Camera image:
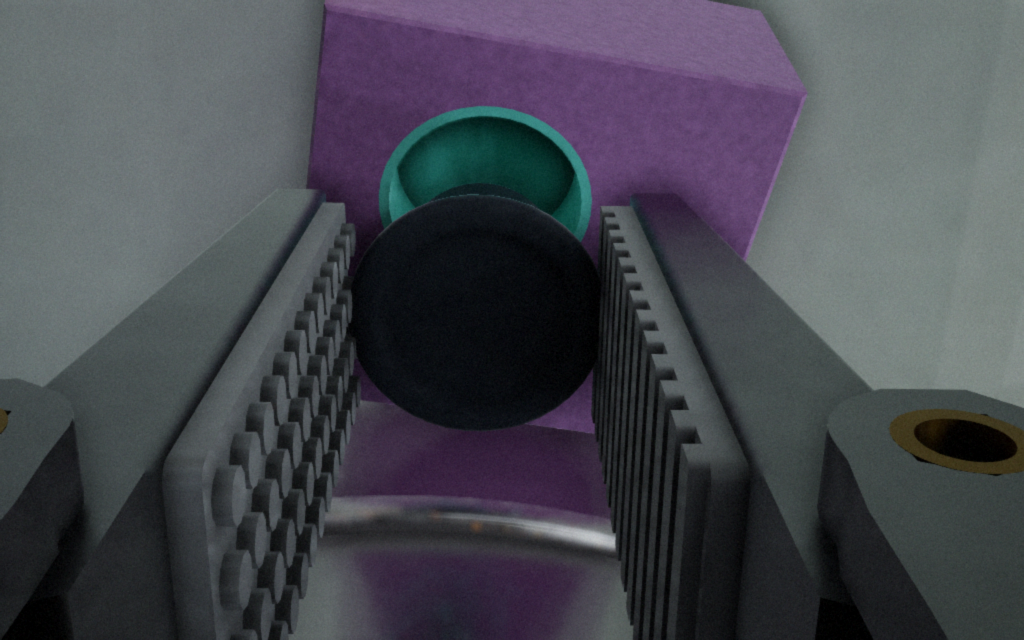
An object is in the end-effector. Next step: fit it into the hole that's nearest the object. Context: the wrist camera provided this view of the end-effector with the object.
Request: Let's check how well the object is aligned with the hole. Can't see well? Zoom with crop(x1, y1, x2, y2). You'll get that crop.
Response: crop(280, 10, 670, 400)
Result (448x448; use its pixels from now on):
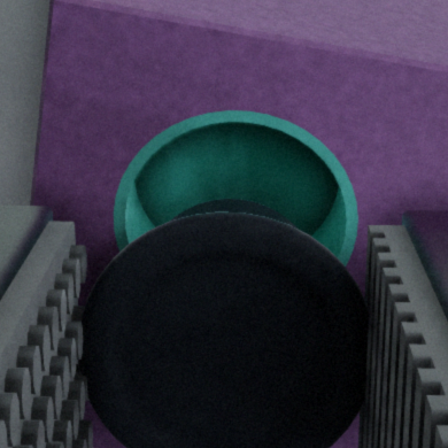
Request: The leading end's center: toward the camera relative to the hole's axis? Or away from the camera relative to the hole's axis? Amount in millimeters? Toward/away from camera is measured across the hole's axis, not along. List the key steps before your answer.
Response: Leading end at (230, 278), hole at (235, 224)
Gap along the axis ≈ 2.0 mm
Pushed straight in, it lands at (231, 267)
Its miss has a component of 43.4 px away from the camera
Scale that way ≈ 9.19 px/mm
Offset = 43.4 / 9.19 = 4.7 mm
=> 4.7 mm away
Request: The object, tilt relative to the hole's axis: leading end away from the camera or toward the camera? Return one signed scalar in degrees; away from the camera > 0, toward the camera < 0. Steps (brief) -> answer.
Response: Leading end at (230, 278)
10 mm back along its center line: (228, 324)
If it were straight, that would be at (229, 337)
The difference has a component of 12.7 px toward the camera
At about 9.49 px/mm, that's 12.7 / 9.49 = 1.3 mm
Its rear end leans asin(1.3 / 10) = 7° that way, so its leading end points away from the camera
=> +7
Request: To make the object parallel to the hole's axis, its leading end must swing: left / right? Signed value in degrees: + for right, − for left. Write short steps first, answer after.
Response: Leading end at (230, 278)
10 mm back along its center line: (228, 324)
If it were straight, that would be at (229, 337)
The difference has a component of 1.3 px left
At about 11.4 px/mm, that's 1.3 / 11.4 = 0.1 mm
Its rear end leans asin(0.1 / 10) = 1° that way, so its leading end points right
=> -1
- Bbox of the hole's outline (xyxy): [125, 122, 345, 316]
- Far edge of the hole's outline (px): (233, 317)
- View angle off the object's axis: 24°
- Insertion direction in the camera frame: [-0.01, -0.57, 0.82]
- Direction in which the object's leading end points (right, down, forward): [0.00, -0.45, 0.89]
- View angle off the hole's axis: 29°
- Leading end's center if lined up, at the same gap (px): (235, 234)
